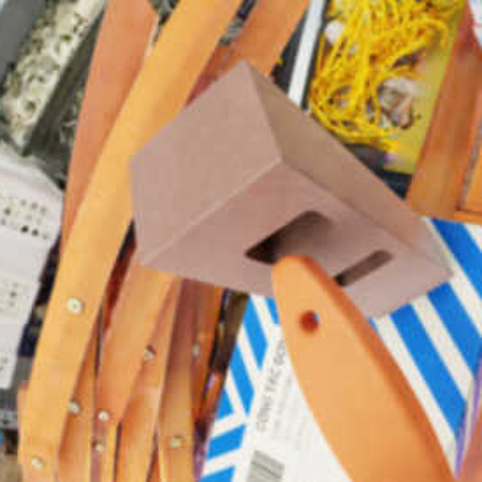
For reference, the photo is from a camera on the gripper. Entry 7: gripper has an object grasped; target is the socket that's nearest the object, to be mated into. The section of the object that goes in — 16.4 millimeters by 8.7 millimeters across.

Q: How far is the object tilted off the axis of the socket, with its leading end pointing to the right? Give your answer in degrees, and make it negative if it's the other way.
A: -5
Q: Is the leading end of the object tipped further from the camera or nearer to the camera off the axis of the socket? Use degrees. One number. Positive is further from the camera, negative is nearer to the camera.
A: -14
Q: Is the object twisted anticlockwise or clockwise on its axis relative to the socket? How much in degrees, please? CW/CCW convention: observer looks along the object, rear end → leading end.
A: 4° anticlockwise
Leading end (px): (287, 257)
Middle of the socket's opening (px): (290, 239)
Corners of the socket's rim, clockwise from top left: (239, 255), (310, 207), (339, 224), (273, 266)
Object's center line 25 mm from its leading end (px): (336, 356)
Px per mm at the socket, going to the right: 4.4
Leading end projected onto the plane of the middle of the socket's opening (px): (284, 247)
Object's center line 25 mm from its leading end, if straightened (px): (326, 358)
